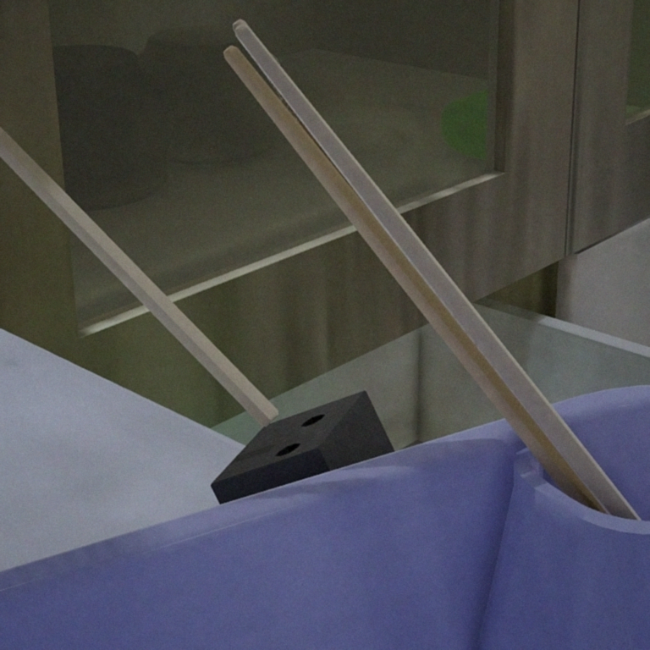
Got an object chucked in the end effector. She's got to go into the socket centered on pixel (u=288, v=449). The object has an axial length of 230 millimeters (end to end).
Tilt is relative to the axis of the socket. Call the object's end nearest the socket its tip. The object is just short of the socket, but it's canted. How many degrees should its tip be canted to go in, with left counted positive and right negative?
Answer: +18°
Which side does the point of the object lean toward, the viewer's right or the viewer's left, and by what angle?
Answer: The viewer's right, 18°
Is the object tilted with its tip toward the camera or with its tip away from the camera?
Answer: It's tilted 15° with its tip toward the camera.
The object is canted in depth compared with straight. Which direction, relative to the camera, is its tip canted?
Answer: Toward the camera
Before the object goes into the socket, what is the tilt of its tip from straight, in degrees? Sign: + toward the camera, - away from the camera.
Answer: +15°
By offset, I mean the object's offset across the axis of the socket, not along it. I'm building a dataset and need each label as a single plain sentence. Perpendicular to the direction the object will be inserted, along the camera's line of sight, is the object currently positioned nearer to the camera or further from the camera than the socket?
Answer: It is positioned further from the camera.
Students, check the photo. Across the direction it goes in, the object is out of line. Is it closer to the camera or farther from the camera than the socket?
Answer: Farther
